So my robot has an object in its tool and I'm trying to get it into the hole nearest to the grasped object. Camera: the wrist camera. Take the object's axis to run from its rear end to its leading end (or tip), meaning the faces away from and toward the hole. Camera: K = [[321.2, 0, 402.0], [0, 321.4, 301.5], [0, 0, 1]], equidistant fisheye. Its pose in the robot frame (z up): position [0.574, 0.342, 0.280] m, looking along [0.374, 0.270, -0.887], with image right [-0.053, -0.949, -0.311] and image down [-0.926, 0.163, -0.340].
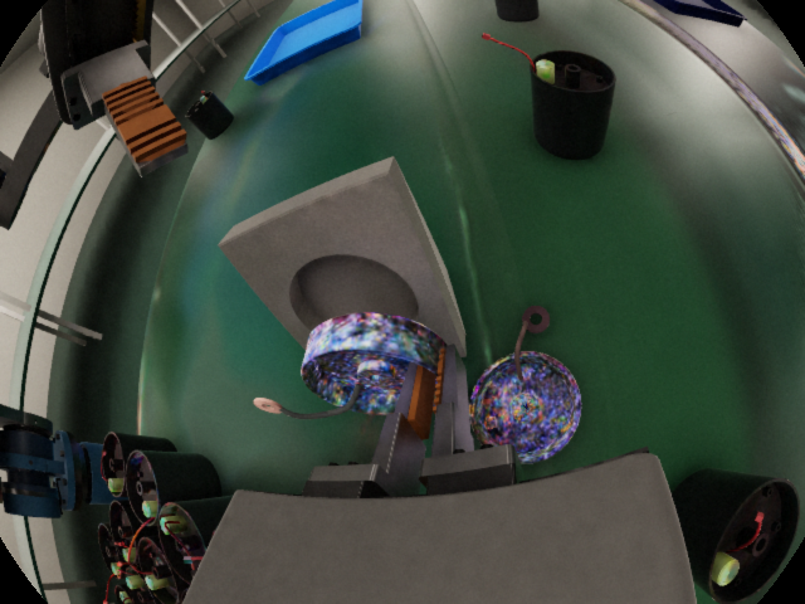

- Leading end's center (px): [378, 354]
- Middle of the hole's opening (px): [352, 308]
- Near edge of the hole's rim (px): [361, 256]
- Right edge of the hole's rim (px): [416, 322]
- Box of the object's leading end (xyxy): [310, 310, 448, 385]
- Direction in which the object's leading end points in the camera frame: [0.06, -0.75, 0.66]
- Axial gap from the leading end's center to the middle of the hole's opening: 33.8 mm
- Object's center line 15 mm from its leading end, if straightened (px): [374, 378]
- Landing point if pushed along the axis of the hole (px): [386, 308]
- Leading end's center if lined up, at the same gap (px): [340, 353]

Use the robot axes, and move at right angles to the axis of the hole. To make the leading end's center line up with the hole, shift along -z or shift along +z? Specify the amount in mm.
4.1 mm +z

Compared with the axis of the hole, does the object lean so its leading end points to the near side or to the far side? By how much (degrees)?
4 degrees to the near side

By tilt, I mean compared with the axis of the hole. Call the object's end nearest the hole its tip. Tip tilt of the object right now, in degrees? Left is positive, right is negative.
+2°

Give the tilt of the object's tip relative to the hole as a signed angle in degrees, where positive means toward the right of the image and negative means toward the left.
-2°

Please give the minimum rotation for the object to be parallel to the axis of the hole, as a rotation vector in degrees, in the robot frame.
[0, 5, 0]

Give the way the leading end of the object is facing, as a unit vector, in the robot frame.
[0.94, 0.00, -0.34]

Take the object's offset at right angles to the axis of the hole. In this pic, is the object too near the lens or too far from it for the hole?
Too near
